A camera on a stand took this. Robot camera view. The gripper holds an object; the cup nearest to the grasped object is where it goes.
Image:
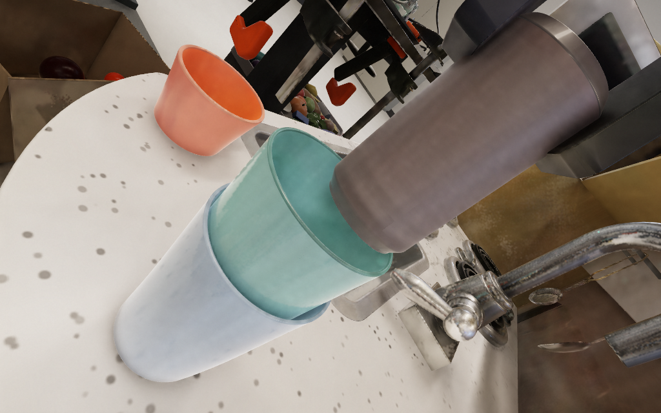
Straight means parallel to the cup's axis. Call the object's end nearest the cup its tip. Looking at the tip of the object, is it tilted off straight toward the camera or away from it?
Toward

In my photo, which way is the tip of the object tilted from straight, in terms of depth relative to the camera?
Toward the camera

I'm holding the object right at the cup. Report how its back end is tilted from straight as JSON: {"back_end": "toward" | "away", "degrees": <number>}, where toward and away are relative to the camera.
{"back_end": "away", "degrees": 4}

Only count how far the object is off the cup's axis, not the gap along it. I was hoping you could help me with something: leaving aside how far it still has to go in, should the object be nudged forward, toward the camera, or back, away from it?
back

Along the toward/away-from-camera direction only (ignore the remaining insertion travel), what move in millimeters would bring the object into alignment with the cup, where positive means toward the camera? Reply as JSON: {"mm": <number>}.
{"mm": -3}

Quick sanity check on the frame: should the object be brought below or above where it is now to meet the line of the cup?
Above
